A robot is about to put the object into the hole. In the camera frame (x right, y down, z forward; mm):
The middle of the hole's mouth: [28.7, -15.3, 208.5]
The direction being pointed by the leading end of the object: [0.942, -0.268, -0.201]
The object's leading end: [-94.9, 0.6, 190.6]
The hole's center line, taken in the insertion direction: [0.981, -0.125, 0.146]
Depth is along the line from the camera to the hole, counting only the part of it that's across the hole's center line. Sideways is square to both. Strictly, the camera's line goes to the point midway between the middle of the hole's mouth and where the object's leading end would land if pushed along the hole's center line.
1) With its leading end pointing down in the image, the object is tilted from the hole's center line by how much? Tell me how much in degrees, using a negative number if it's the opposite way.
-10
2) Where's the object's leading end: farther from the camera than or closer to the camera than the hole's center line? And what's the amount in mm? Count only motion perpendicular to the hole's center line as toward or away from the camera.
farther, 0.5 mm
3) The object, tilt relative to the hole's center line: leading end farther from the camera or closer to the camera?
closer
